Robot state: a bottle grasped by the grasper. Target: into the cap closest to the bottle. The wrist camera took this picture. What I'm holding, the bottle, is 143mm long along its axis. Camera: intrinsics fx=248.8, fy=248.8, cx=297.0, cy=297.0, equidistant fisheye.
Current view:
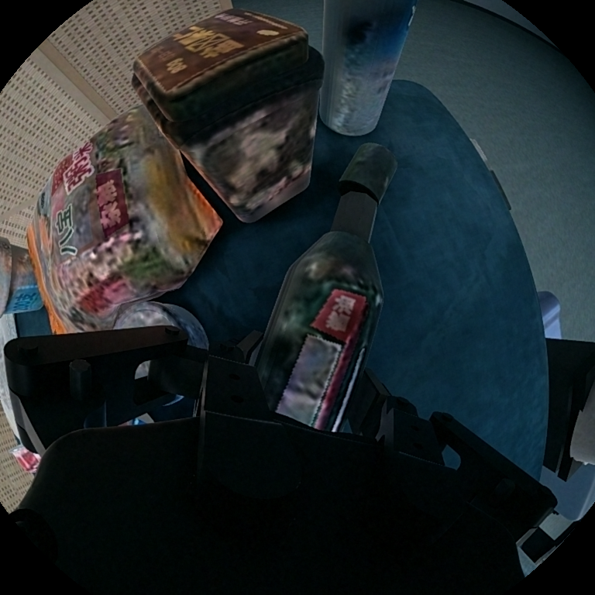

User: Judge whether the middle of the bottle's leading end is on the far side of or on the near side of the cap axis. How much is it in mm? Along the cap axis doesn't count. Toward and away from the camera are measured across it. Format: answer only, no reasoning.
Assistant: 1.6 mm to the near side
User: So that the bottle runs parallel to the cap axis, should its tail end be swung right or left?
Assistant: left
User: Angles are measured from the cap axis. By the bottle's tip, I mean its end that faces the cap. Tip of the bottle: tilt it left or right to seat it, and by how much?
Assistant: Right by 10°
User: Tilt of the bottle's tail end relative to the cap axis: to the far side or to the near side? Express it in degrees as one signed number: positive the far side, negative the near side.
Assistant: -10
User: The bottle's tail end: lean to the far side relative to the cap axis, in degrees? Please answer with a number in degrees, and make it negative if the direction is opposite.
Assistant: -10
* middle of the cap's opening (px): (357, 195)
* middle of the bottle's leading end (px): (359, 203)
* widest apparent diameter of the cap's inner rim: 40 px
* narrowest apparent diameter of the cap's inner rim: 19 px
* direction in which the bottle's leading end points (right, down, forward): [0.32, -0.92, 0.21]
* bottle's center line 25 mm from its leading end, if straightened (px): (340, 239)
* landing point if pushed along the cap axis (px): (362, 196)
